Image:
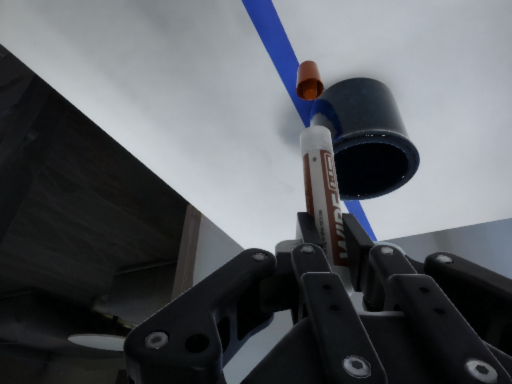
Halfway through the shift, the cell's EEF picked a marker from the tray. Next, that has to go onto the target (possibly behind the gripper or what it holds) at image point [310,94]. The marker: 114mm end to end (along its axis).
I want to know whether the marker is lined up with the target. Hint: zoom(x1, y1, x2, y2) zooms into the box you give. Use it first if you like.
zoom(230, 70, 370, 210)
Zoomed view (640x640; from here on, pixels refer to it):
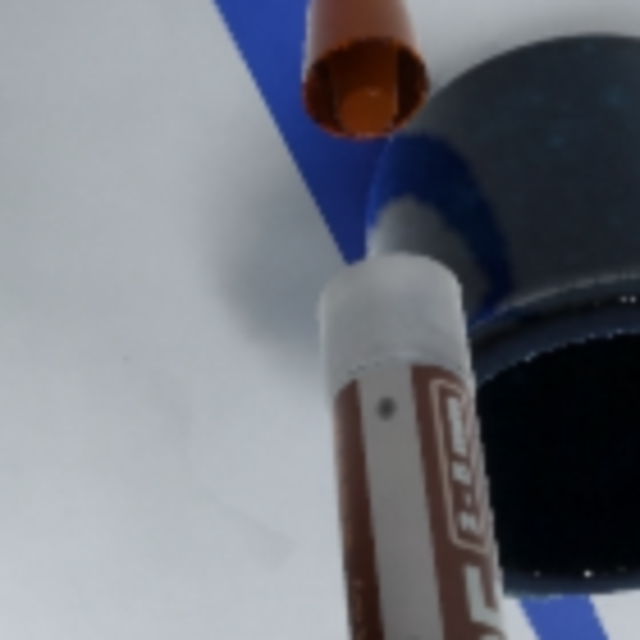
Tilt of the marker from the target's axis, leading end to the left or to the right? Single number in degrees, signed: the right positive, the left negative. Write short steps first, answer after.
Leading end at x=388, y=299
30 mm back along its center line: x=411, y=495
If it were straight, that would be at x=406, y=484
The difference has a component of 3.6 px to the right
At about 8.68 px/mm, that's 3.6 / 8.68 = 0.4 mm
Its rear end leans asin(0.4 / 30) = 1° that way, so its leading end points to the left
Answer: -1
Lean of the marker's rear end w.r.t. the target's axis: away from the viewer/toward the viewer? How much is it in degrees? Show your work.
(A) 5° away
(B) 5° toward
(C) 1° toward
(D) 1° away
Leading end at x=388, y=299
30 mm back along its center line: x=411, y=495
If it were straight, that would be at x=406, y=484
The difference has a component of 12.4 px away from the viewer
At about 5.17 px/mm, that's 12.4 / 5.17 = 2.4 mm
Its rear end leans asin(2.4 / 30) = 5° that way, so its leading end points toward the viewer
Answer: A
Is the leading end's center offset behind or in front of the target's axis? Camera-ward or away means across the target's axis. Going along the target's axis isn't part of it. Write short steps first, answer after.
Leading end at x=388, y=299, target at x=367, y=114
Gap along the axis ≈ 43.0 mm
Pushed straight on, it lands at x=367, y=87
Its miss has a component of 26.8 px toward the viewer
Scale that way ≈ 5.58 px/mm
Offset = 26.8 / 5.58 = 4.8 mm
Answer: in front
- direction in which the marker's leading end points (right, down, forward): [0.00, -0.86, 0.51]
